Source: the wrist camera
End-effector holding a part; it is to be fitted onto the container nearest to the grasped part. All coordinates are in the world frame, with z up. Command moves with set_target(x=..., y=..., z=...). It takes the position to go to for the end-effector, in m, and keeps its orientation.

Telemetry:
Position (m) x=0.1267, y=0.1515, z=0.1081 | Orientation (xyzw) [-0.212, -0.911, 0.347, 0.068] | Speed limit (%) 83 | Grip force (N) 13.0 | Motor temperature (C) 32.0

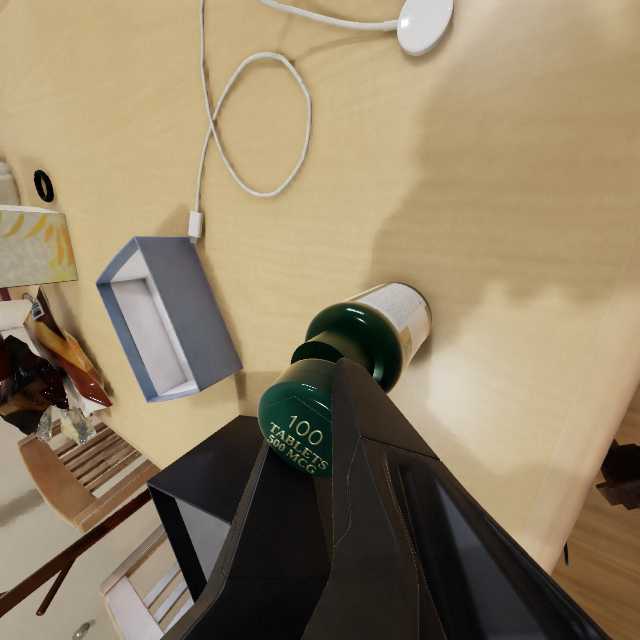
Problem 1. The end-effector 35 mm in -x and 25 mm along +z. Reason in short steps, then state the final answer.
Now at x=0.1267, y=0.1515, z=0.1081
Move by x=-0.0350, y=0.0000, z=0.0250
x: 0.1267 - 0.0350 = 0.0917
y: 0.1515 + 0.0000 = 0.1515
z: 0.1081 + 0.0250 = 0.1331
=> set_target(x=0.0917, y=0.1515, z=0.1331)
